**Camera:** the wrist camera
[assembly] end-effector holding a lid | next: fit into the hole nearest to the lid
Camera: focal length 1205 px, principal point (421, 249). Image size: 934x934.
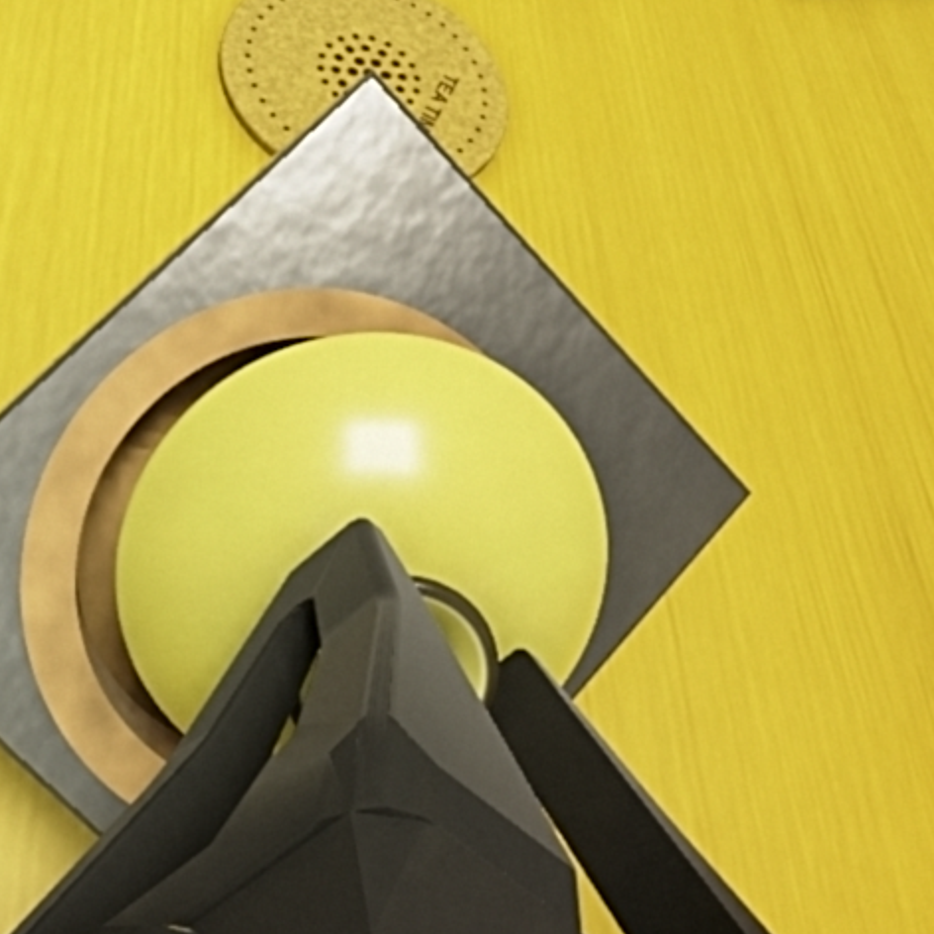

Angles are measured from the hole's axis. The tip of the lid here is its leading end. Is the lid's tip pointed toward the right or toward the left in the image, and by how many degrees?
Toward the right, 7.0°
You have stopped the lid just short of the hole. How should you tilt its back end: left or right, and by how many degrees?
Right, 7.0°
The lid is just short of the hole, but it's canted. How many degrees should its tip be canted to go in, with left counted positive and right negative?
+7.0°
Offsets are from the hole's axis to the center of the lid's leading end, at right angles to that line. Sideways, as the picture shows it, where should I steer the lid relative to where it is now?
Further left
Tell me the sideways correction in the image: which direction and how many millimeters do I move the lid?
Left, 5.0 mm
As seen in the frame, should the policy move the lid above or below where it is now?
Below
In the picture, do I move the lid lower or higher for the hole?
Move it lower in the picture.
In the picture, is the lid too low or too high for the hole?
It's too high in the picture.
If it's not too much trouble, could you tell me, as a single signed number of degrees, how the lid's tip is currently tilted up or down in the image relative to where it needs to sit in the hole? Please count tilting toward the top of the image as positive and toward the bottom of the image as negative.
+13.7°
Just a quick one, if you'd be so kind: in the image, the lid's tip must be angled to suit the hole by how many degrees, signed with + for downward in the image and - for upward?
+13.7°
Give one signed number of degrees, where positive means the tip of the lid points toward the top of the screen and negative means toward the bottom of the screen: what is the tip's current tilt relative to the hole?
13.7
